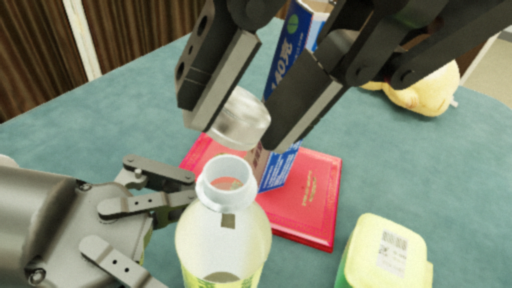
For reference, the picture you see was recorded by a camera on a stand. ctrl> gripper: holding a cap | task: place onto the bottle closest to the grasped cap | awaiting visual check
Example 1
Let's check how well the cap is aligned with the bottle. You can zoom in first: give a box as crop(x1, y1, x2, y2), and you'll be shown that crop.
crop(140, 40, 340, 240)
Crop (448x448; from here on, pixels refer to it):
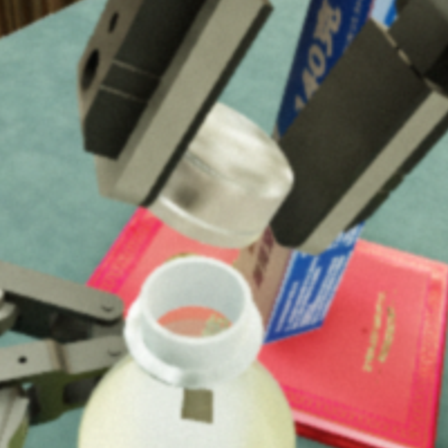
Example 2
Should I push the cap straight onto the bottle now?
No. Swing the cap's top 25° left and 9° to the near side, pivoting on its lower end. Shift the cap 1.8 mm right and 4.7 mm to the far side. Then push it straight on.
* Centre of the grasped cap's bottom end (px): [194, 192]
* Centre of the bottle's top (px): [196, 296]
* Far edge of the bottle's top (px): [199, 255]
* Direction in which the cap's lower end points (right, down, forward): [-0.52, 0.70, 0.49]
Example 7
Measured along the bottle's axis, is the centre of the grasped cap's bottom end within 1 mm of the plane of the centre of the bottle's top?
No
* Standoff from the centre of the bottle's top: 35.1 mm
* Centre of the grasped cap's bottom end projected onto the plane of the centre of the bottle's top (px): [187, 313]
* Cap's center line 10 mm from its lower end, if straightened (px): [197, 148]
